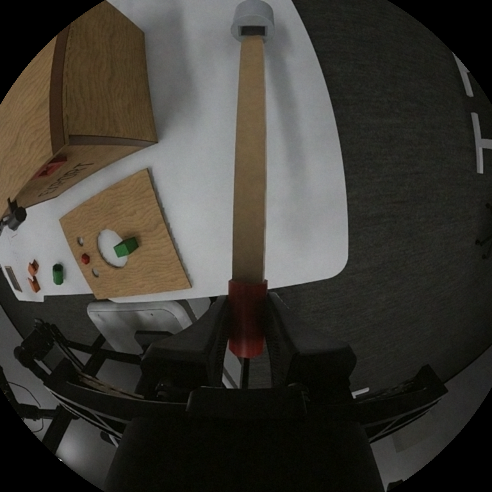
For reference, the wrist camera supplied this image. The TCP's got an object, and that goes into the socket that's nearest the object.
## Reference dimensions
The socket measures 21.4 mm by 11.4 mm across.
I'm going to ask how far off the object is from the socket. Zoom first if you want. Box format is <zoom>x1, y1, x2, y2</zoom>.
<zoom>200, 0, 300, 100</zoom>
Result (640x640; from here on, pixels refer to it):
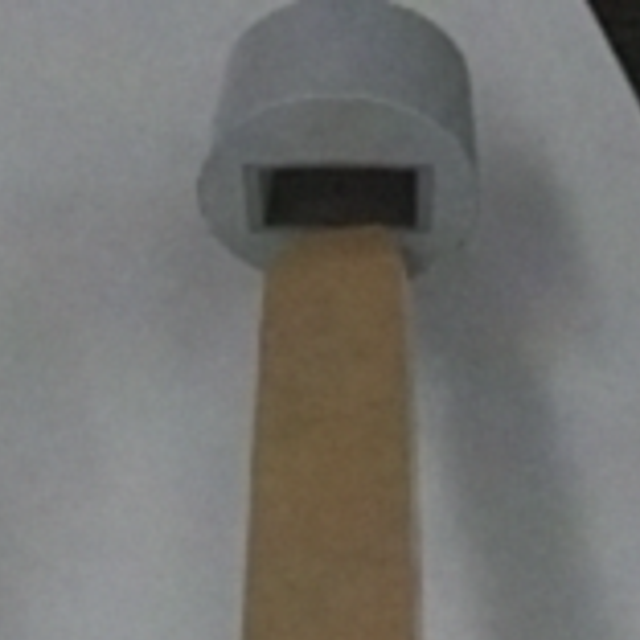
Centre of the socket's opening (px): (338, 197)
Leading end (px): (338, 235)
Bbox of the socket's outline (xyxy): [257, 169, 418, 228]
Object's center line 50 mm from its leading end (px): (336, 438)
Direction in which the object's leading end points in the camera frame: [0.02, -1.00, -0.07]
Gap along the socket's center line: 6 mm
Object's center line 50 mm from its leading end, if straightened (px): (325, 436)
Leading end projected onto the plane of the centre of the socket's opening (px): (339, 217)
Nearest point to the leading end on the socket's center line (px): (337, 215)

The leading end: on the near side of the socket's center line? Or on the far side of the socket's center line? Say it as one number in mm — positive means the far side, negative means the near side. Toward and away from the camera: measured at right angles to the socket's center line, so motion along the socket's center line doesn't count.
4

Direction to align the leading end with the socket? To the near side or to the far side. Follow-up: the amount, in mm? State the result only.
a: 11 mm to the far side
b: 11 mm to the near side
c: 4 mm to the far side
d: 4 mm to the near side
d

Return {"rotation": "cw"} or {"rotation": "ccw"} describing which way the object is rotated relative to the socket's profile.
{"rotation": "ccw"}

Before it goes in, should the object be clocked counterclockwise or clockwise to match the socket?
clockwise

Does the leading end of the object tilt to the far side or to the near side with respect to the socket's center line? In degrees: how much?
0°

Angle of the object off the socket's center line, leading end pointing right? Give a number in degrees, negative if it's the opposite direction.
-1
